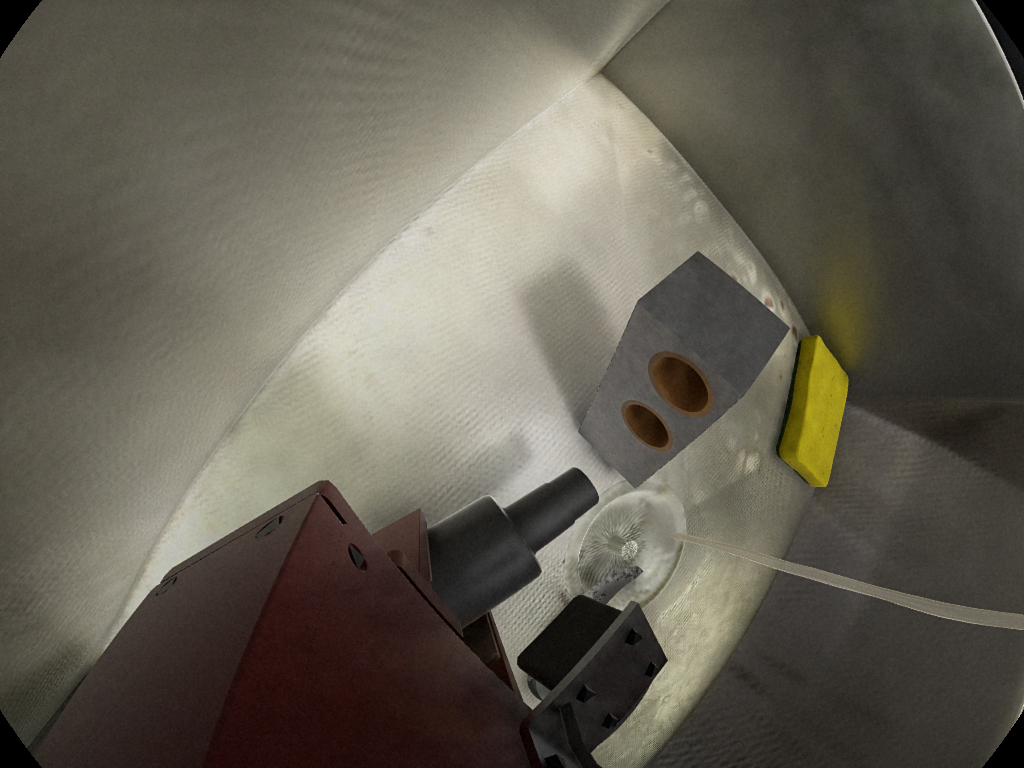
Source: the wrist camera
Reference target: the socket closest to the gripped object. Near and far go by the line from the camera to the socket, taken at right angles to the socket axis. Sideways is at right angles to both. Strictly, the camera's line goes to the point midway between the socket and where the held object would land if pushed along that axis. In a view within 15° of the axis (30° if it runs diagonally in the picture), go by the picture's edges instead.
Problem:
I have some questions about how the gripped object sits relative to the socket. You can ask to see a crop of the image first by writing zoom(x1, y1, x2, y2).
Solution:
zoom(360, 340, 690, 670)
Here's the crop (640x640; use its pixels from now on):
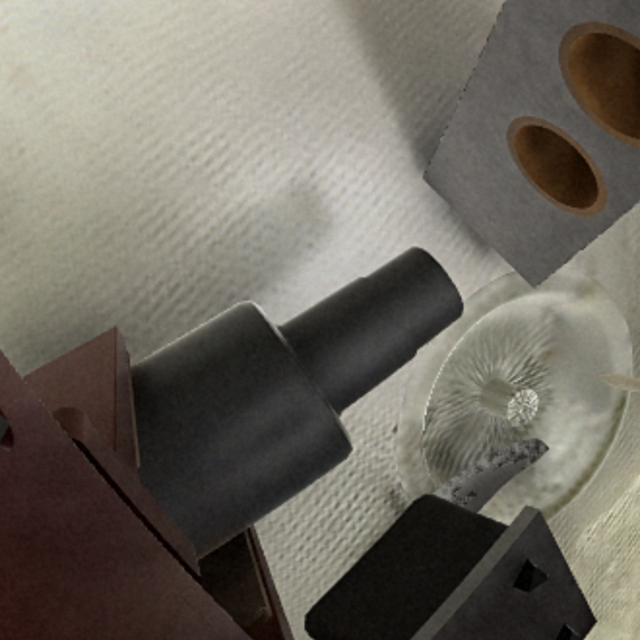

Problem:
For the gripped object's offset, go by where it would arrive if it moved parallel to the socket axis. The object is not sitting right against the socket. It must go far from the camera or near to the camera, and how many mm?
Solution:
Near to the camera, by 8.5 mm.

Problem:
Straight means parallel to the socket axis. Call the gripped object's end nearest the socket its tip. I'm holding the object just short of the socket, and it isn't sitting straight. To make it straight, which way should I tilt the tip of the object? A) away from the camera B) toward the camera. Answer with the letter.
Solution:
A

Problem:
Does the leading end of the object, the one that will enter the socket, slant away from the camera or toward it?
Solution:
toward

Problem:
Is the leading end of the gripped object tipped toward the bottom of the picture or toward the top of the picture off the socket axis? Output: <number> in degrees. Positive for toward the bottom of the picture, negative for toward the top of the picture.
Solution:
+8
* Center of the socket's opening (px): (555, 167)
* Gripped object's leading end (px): (439, 279)
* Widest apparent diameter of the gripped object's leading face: 86 px
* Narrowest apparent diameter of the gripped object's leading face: 21 px
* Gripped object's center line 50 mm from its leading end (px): (227, 422)
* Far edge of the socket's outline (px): (538, 185)
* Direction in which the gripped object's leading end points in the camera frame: [0.83, -0.51, 0.23]
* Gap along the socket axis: 3.17 cm
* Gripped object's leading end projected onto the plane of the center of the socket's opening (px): (539, 179)
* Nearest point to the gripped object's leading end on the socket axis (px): (451, 272)
